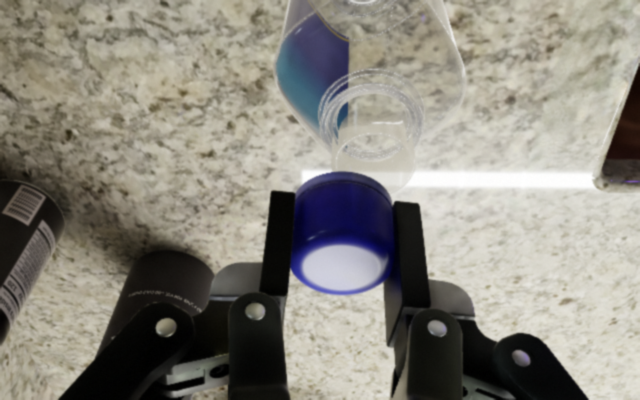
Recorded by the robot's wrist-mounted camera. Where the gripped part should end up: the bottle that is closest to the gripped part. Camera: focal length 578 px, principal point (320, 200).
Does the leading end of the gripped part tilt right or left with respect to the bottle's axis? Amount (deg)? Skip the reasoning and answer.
0 degrees

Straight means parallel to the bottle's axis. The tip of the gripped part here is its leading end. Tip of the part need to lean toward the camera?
No

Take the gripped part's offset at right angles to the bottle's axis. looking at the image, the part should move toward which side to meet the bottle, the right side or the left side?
the right side

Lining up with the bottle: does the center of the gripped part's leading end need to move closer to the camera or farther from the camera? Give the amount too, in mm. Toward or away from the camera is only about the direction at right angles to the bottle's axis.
Closer, 11.3 mm

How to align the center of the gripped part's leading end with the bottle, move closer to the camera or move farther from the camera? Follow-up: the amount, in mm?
Closer, 11.3 mm
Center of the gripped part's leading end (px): (342, 207)
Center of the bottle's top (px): (373, 165)
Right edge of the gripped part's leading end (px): (392, 207)
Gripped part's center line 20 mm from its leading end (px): (341, 259)
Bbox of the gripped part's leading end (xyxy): [291, 170, 392, 240]
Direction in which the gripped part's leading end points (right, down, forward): [0.03, -0.71, 0.70]
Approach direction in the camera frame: [0.04, -0.65, 0.76]
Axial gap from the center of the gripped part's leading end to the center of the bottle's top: 6.4 mm
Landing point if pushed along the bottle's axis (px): (342, 194)
